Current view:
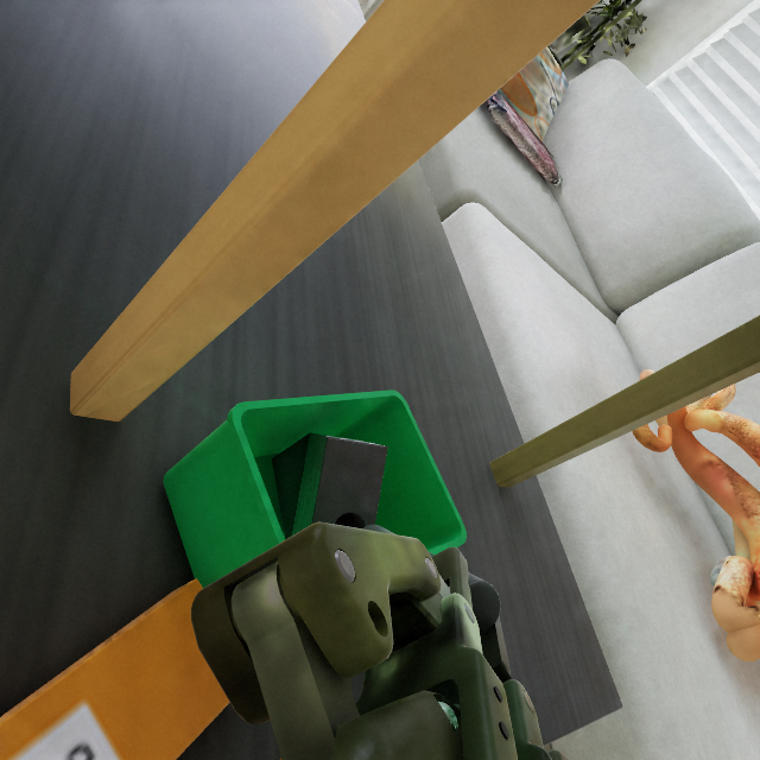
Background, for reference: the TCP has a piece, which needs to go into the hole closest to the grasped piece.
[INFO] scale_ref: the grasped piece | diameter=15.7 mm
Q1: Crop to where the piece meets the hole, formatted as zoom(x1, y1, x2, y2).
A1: zoom(310, 480, 430, 600)
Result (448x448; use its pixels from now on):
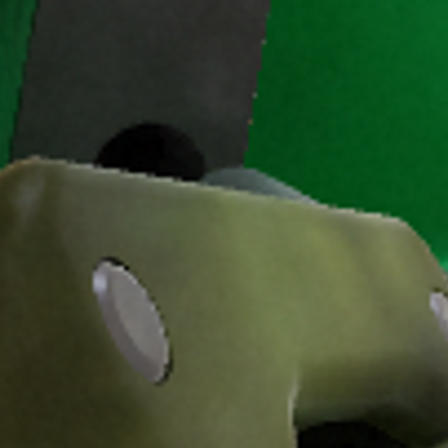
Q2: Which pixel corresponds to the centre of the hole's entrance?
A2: (148, 185)
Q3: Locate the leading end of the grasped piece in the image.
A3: (229, 228)
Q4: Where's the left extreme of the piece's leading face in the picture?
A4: (168, 233)
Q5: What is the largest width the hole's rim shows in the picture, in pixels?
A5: 129 px
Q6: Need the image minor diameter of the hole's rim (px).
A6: 117 px
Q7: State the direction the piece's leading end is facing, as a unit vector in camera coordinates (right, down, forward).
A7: [-0.32, 0.08, 0.94]
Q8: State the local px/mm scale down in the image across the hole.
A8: 7.3
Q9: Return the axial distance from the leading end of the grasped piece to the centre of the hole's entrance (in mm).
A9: 26.5 mm
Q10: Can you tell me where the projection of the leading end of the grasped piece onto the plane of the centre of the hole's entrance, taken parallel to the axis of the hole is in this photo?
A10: (174, 184)
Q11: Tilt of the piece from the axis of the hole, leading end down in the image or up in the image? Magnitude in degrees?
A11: Unclear from this view: probably between 19° up and 9° down. A closer look or another angle would help.
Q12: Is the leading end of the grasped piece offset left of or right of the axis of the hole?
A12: Right
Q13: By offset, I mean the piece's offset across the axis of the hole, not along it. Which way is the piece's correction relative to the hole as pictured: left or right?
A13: Left
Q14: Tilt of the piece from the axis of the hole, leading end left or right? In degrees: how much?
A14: Hard to tell from this view: probably between 20° left and 8° right. A closer look or another angle would help.
